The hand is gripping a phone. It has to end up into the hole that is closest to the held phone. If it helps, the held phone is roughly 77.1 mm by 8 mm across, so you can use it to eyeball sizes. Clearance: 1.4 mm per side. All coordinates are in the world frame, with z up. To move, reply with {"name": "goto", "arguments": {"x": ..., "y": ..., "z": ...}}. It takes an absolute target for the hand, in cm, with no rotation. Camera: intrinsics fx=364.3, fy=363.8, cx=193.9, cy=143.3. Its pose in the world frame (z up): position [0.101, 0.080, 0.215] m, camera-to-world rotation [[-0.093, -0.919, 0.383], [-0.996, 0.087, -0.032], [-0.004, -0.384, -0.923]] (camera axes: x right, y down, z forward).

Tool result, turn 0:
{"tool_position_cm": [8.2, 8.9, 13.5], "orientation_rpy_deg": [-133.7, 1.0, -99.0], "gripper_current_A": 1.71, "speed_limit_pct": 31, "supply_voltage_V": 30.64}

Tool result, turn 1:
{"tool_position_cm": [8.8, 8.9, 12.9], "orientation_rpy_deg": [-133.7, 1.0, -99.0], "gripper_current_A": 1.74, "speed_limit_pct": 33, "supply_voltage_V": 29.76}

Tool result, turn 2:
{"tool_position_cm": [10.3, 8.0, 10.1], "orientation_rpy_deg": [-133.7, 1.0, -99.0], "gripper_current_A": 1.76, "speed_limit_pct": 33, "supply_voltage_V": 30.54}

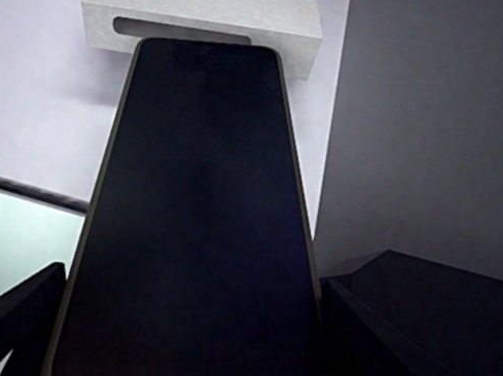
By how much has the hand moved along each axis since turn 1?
[1.5, -0.9, -2.8]

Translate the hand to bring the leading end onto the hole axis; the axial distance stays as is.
{"name": "goto", "arguments": {"x": 10.7, "y": 9.6, "z": 10.0}}
